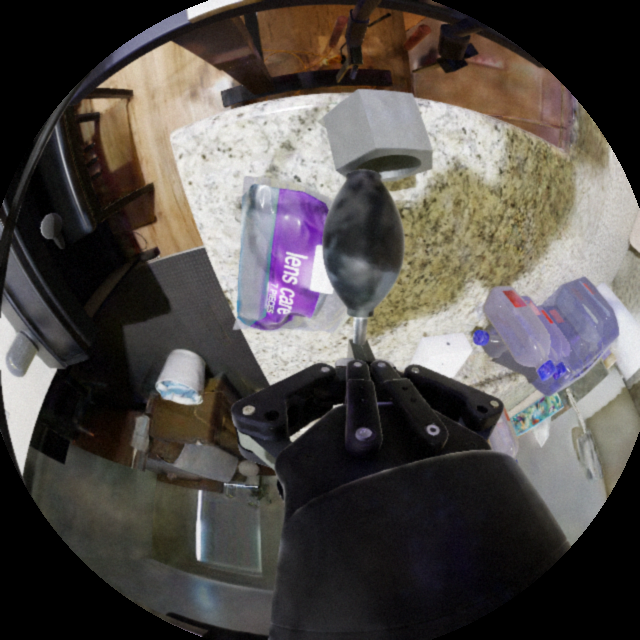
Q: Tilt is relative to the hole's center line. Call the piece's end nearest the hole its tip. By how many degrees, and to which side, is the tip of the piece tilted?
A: 10° to the right
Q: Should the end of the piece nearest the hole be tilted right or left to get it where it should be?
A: left
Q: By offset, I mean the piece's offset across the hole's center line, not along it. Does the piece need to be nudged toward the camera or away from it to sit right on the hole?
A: Away from it
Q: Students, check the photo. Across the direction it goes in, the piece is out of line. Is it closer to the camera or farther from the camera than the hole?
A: Closer
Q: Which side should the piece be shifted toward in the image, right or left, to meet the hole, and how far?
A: Right, 17.5 mm
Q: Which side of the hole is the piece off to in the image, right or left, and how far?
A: Left, 17.5 mm
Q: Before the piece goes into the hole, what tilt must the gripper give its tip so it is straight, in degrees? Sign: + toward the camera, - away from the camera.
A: +4°
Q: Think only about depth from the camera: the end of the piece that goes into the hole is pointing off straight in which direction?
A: Away from the camera
